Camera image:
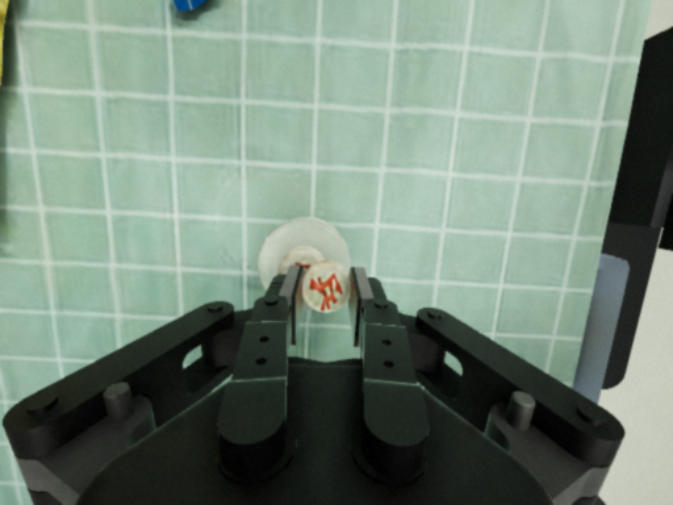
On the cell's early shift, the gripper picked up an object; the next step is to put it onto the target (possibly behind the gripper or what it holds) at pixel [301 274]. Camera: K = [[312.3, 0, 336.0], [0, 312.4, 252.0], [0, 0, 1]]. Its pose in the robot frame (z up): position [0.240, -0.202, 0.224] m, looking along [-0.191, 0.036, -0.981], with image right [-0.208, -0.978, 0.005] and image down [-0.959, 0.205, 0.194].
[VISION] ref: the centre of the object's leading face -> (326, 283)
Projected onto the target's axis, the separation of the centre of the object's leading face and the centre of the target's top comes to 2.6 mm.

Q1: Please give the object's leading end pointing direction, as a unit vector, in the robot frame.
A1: [-0.03, 0.03, -1.00]

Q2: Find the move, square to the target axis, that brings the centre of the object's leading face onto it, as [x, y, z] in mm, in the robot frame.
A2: [6.5, 12.0, 0.0]

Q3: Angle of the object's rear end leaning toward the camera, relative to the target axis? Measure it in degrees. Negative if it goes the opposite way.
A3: 2.1

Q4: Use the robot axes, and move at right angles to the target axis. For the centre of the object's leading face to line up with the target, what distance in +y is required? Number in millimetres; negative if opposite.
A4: 12.0

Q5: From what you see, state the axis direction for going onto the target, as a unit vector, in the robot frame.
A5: [0.00, 0.00, -1.00]

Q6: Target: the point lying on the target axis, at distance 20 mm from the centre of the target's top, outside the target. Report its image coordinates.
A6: (296, 286)

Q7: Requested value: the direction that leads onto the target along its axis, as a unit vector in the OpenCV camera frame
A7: [0.00, -0.19, 0.98]

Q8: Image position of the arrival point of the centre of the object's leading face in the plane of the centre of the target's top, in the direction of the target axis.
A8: (326, 281)
